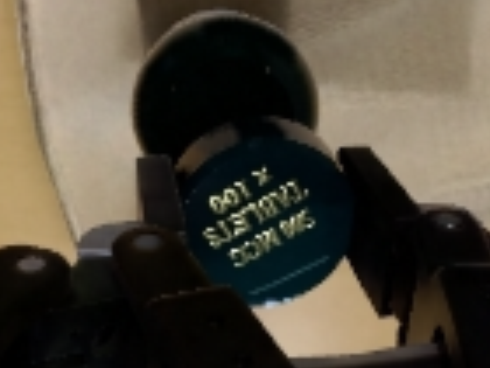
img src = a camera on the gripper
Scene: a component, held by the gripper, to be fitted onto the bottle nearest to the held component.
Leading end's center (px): (255, 200)
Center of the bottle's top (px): (229, 124)

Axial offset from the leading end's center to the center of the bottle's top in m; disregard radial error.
Unclear from nearly end-on: roughly 0.0020 to 0.0210 m. A look from the side would help.
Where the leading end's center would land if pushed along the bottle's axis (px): (252, 190)

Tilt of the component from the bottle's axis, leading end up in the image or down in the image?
Up

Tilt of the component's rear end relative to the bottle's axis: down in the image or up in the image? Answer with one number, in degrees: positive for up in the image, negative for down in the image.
-12

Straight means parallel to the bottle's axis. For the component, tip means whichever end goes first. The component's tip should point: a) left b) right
b

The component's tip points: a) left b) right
a

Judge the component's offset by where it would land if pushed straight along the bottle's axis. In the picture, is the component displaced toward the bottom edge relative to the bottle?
Yes
